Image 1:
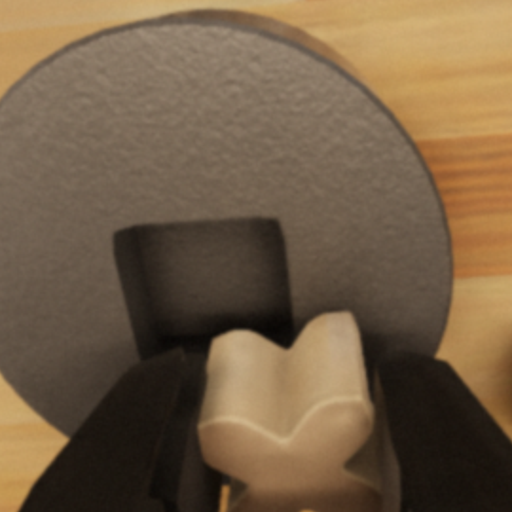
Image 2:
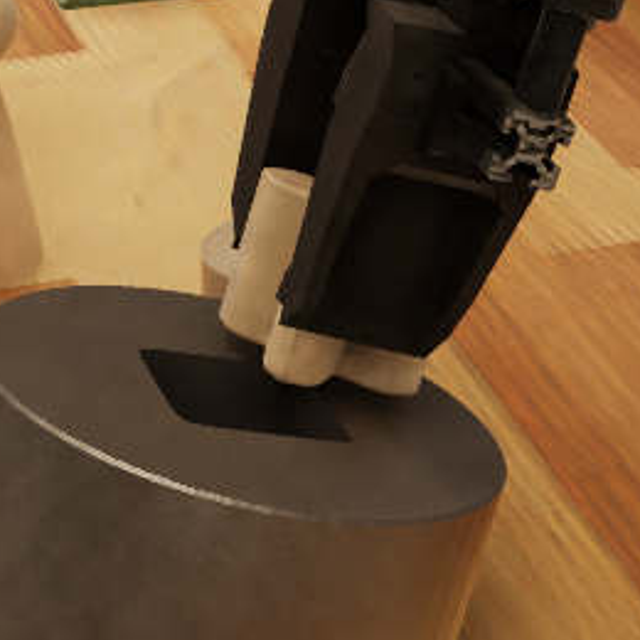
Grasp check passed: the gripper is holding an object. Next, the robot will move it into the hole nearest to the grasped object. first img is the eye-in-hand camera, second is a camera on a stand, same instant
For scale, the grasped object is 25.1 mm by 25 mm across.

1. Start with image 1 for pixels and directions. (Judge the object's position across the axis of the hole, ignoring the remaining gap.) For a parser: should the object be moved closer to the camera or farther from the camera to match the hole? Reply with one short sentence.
It should be moved closer to the camera.

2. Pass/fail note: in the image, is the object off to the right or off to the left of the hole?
Off to the right

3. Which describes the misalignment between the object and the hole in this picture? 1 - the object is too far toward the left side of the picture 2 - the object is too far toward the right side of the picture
2

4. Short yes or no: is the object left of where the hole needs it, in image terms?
No

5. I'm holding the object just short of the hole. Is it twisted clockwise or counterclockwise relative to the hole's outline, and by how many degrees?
Counterclockwise, 8 degrees.

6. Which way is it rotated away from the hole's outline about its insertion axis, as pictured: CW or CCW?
CCW

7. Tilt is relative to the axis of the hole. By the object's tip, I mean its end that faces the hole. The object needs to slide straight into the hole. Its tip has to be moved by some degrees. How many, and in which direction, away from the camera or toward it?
2 degrees, away from the camera.

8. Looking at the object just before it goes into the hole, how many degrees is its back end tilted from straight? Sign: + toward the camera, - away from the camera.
-2°

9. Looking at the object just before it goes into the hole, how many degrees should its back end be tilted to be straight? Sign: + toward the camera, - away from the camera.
+2°
